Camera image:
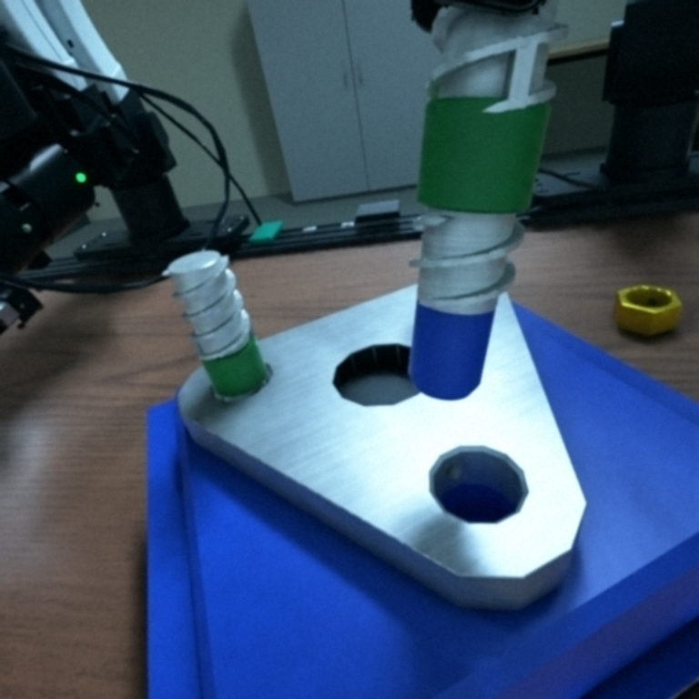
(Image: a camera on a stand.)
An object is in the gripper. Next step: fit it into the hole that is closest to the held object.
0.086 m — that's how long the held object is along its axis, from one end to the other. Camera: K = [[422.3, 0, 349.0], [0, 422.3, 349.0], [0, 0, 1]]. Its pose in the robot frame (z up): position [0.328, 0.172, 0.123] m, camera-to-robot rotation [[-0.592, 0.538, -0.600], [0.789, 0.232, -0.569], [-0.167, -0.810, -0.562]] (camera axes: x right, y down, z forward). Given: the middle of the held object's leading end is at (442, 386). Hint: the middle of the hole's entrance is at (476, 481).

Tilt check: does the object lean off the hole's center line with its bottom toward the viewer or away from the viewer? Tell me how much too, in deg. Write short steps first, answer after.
If it were straight, the object would be seen about 49° from end-on
It's seen about 60° from end-on
Its top leans 60 - 49 = 11° away from the viewer, so its bottom points toward the viewer
Answer: 11° toward
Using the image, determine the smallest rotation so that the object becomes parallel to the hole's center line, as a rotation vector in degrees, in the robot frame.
[4, 14, 0]
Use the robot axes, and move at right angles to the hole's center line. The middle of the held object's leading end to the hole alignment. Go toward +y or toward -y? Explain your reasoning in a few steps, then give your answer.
Move to the right ≈ 7.1 mm, along [-0.44, 0.90, 0.00]
Move away from the viewer ≈ -5.1 mm, along [-0.90, -0.44, 0.00]
y: 7.1 × 0.9 + -5.1 × -0.44 = 8.6 mm
Answer: +y
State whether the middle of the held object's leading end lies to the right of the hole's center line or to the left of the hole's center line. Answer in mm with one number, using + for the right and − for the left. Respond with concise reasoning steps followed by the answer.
Bottom at (442, 386), hole at (476, 481)
Gap along the axis ≈ 26.2 mm
Pushed straight in, it lands at (447, 463)
Its miss has a component of 29.3 px to the left
Scale that way ≈ 4.11 px/mm
Offset = 29.3 / 4.11 = 7.1 mm
Answer: -7.1
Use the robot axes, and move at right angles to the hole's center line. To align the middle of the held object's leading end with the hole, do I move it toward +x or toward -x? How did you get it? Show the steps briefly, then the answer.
Move to the right ≈ 7.1 mm, along [-0.44, 0.90, 0.00]
Move away from the viewer ≈ -5.1 mm, along [-0.90, -0.44, 0.00]
x: 7.1 × -0.44 + -5.1 × -0.9 = 1.5 mm
Answer: +x
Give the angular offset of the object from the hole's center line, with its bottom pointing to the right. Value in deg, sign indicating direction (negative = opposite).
-10
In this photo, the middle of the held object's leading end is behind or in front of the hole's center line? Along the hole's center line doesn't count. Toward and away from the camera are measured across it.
Behind
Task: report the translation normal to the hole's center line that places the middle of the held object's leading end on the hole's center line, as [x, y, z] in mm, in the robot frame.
[1.5, 8.6, 0.0]
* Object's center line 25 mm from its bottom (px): (459, 277)
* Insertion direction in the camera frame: [0.17, 0.81, 0.56]
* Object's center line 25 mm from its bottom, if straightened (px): (436, 286)
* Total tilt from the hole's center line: 14°
